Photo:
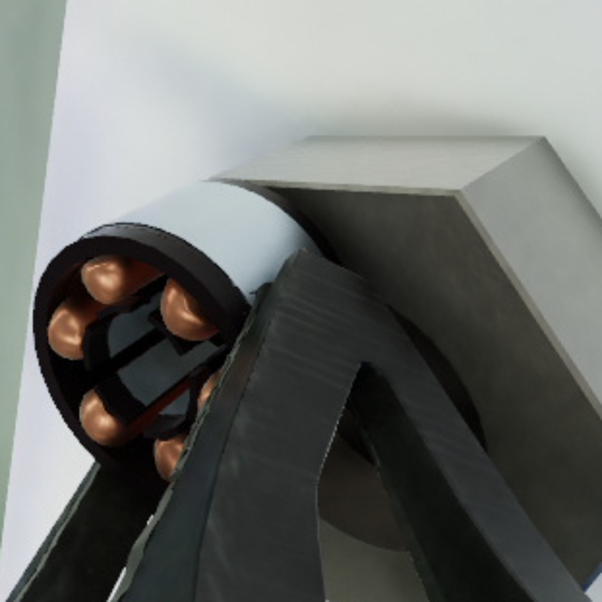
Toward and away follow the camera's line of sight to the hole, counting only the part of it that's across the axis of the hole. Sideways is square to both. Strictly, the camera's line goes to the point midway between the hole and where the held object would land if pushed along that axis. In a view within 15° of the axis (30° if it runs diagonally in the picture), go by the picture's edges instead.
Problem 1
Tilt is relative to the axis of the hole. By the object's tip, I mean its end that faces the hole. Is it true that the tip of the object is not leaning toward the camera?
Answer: Yes
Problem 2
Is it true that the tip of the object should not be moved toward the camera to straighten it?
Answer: No
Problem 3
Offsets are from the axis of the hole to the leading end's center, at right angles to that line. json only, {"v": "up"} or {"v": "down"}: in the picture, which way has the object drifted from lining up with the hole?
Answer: {"v": "up"}
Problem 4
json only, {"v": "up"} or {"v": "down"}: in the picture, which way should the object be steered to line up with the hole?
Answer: {"v": "down"}
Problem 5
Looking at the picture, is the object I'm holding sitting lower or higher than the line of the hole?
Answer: higher
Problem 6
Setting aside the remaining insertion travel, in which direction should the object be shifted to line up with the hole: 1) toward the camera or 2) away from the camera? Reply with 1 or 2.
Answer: 1
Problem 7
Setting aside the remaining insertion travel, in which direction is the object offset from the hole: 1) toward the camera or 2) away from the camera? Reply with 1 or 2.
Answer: 2
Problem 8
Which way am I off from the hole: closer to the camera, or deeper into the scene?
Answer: Deeper into the scene.
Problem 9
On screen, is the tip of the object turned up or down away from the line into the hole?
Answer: up
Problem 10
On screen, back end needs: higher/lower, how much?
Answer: Higher, 4.3°
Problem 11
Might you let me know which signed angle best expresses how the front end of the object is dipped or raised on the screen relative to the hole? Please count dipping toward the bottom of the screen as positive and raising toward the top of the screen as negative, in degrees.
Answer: -4.3°
